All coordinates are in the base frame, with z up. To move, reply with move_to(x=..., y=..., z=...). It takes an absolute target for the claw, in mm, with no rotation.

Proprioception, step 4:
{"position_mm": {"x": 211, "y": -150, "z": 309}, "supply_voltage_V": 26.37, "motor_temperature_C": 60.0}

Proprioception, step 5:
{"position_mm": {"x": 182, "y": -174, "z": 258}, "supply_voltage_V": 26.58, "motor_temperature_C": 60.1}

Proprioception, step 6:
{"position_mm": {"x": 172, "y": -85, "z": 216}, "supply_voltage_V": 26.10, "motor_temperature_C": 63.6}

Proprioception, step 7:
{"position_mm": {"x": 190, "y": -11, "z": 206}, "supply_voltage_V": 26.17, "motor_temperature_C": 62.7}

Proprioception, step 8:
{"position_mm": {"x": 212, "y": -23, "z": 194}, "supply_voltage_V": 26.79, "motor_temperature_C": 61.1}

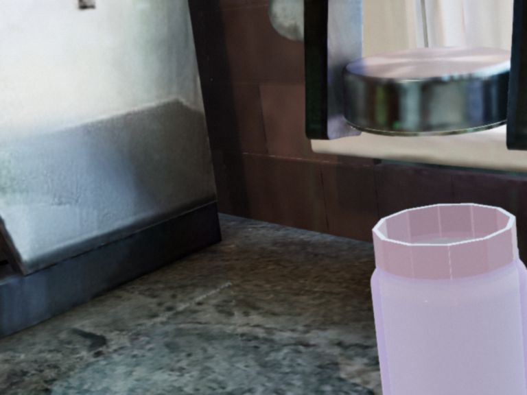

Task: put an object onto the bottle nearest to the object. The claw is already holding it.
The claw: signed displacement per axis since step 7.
{"x": 22, "y": -12, "z": -12}
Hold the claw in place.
move_to(x=212, y=-23, z=194)
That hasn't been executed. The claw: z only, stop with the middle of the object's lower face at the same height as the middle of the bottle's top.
move_to(x=212, y=-23, z=162)
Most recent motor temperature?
61.1 C
